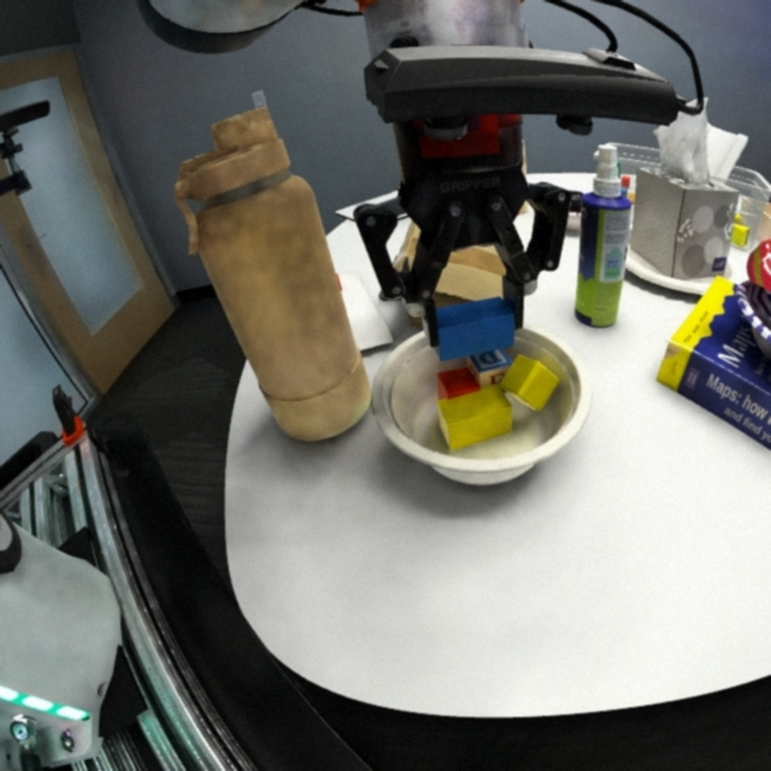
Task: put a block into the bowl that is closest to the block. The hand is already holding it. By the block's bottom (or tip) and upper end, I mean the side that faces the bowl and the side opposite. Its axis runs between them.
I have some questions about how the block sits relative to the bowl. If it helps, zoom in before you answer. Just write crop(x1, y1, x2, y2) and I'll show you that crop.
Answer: crop(320, 240, 710, 630)
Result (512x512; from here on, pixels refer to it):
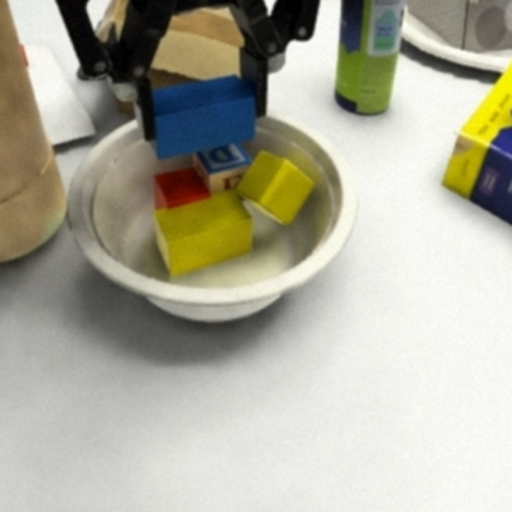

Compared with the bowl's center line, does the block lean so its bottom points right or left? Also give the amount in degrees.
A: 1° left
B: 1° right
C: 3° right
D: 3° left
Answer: D

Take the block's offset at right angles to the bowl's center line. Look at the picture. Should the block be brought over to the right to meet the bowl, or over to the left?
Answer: right

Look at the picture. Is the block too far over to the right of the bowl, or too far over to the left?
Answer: left

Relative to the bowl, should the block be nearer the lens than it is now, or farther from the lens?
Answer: Nearer

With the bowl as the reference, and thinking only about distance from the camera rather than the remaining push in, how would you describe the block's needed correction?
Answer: Closer to the camera

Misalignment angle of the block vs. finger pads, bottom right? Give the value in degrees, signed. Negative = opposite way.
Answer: -1

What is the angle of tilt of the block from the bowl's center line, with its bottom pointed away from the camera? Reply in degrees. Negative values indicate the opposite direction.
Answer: -1

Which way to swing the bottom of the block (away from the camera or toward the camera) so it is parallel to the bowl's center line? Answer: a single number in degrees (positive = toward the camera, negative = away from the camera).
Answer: -1
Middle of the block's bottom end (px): [199, 136]
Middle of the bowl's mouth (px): [211, 181]
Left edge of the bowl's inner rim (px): [83, 187]
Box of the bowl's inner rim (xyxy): [82, 108, 341, 286]
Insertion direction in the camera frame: [0.19, 0.74, 0.65]
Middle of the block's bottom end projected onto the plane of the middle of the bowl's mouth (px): [199, 140]
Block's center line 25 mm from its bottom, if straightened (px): [196, 100]
